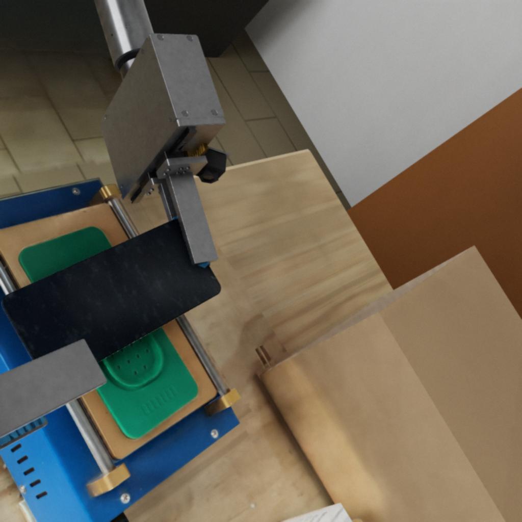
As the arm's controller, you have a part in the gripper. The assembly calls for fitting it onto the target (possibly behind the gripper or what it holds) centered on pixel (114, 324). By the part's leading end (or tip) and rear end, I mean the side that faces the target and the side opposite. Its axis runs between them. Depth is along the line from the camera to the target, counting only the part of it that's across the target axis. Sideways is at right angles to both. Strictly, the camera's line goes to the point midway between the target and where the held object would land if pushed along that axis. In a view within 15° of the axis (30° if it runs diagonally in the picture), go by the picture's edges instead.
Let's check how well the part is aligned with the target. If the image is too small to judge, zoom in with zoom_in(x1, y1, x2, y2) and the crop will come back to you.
zoom_in(0, 130, 300, 430)
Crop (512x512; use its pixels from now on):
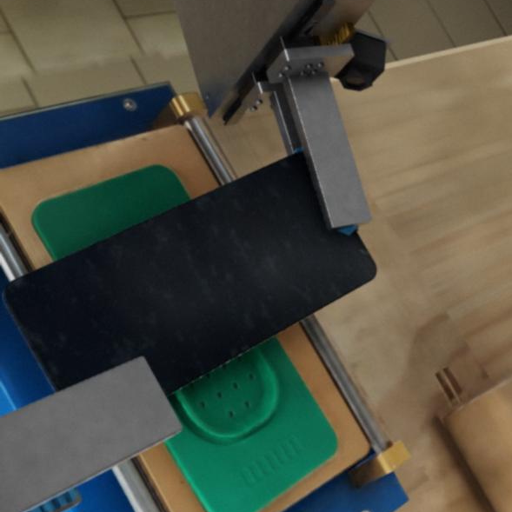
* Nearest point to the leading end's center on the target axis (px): (219,312)
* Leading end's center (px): (204,282)

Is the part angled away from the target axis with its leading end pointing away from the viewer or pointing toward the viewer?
Away

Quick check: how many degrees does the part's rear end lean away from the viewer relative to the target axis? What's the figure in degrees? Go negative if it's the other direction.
-15
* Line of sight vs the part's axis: 24°
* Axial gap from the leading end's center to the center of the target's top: 23.6 mm

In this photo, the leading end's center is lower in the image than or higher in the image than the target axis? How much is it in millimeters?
Higher, 14.7 mm

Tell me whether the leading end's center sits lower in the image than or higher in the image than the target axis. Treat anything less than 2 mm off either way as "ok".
Higher
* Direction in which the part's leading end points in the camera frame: [-0.48, 0.32, 0.82]
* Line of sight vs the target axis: 36°
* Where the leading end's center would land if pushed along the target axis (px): (180,303)
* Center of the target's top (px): (195,332)
